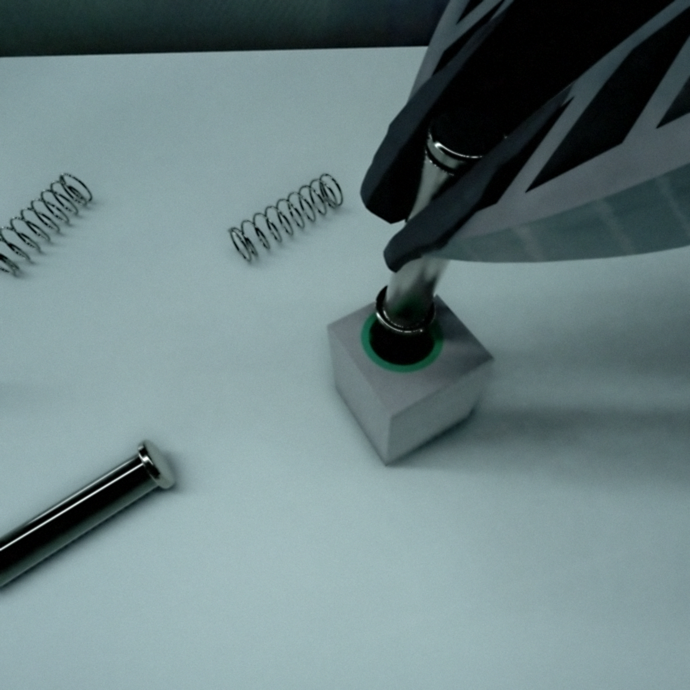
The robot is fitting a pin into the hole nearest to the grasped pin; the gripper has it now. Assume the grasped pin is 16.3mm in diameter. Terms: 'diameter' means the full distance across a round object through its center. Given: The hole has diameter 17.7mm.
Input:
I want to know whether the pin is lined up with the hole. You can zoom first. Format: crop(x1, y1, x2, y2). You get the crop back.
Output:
crop(230, 120, 650, 540)
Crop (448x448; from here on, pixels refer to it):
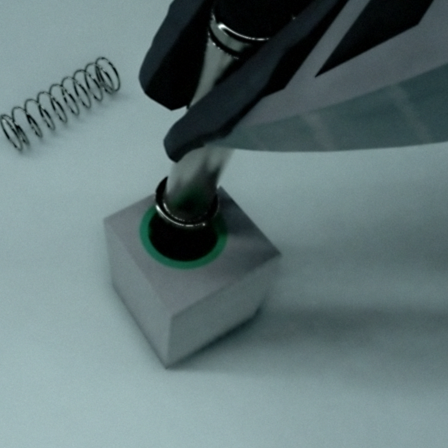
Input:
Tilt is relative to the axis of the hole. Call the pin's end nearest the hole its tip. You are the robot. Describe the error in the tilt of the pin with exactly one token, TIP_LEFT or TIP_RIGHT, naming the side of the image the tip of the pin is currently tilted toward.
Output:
TIP_LEFT
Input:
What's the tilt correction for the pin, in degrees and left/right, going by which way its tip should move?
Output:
6.6° right
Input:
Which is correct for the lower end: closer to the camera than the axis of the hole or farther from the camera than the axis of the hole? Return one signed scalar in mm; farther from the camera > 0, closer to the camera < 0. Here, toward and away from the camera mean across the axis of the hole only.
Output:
6.5
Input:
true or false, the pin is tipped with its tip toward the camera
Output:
false
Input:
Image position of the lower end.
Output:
(185, 203)
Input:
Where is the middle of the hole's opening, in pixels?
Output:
(183, 230)
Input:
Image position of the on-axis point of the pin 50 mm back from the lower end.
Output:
(238, 55)
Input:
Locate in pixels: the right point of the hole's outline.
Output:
(218, 234)
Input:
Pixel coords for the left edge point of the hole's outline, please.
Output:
(148, 226)
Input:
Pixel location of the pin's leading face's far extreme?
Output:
(188, 176)
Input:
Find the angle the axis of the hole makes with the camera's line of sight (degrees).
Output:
33.3°
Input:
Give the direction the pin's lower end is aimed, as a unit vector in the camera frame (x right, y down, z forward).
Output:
[-0.05, 0.40, 0.92]
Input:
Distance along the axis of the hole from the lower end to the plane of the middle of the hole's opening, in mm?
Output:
2.5 mm
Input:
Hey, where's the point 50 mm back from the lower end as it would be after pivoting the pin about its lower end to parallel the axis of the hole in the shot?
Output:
(205, 24)
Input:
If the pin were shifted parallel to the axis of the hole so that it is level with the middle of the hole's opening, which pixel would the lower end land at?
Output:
(184, 209)
